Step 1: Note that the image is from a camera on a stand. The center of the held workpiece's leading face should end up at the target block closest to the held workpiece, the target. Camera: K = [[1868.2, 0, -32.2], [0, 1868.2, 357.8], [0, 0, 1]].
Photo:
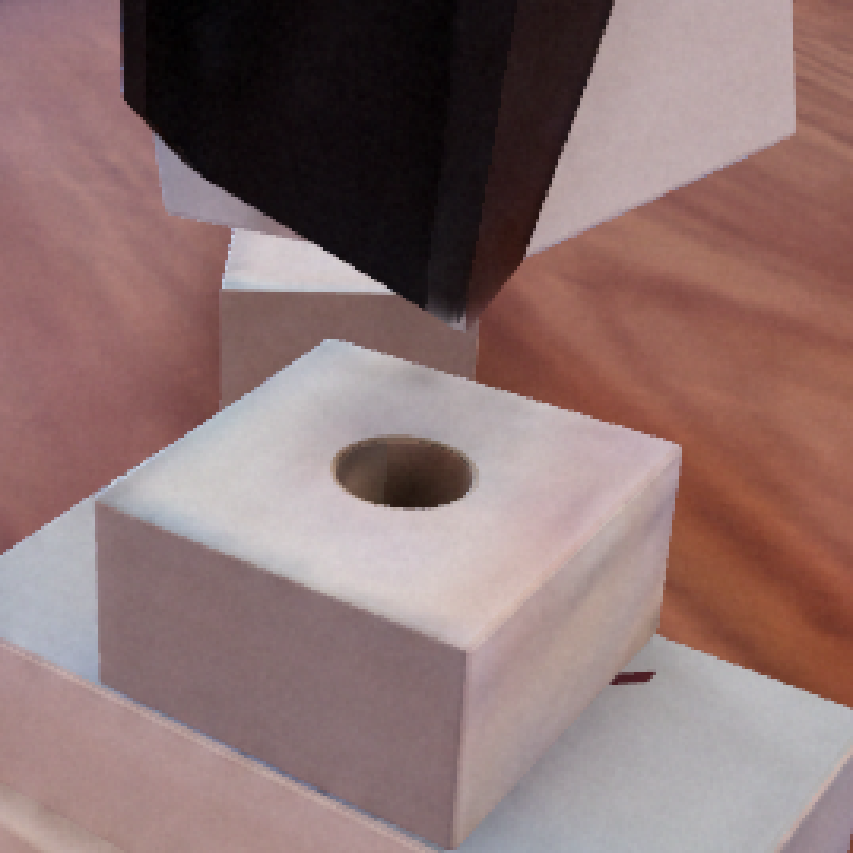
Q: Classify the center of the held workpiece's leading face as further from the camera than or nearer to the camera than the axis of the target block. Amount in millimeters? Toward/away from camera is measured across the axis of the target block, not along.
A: 9.2 mm further

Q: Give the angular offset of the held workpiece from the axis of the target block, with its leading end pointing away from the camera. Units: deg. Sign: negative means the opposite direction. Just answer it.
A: -5

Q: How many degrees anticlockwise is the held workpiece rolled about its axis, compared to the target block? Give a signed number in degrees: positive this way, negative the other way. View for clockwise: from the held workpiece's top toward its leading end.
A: -13

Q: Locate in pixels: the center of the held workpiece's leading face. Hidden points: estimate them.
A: (469, 177)

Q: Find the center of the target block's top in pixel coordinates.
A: (390, 470)

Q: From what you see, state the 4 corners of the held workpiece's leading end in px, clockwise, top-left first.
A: (161, 215), (459, 100), (800, 135), (482, 281)

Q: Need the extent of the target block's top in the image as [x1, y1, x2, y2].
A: [87, 334, 688, 651]

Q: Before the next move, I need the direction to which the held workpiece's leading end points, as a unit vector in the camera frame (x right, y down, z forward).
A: [0.18, 0.92, 0.34]

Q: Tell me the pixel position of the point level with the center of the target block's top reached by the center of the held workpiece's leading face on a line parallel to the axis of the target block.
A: (452, 410)
